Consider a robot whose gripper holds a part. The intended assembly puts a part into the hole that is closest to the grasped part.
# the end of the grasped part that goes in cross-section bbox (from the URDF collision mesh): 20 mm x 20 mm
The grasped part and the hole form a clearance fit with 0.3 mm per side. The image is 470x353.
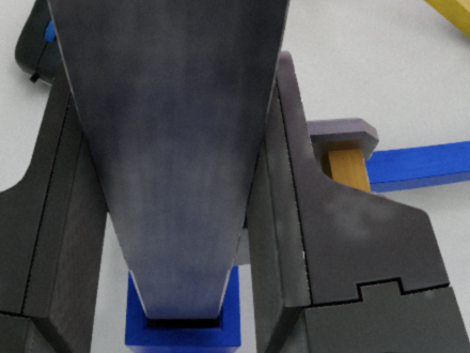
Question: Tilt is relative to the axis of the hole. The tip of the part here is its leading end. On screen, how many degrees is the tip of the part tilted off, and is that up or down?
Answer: 2°, down

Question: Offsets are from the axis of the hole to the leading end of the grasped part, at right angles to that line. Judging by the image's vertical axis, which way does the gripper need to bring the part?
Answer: Down

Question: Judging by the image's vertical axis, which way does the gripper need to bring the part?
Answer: Down
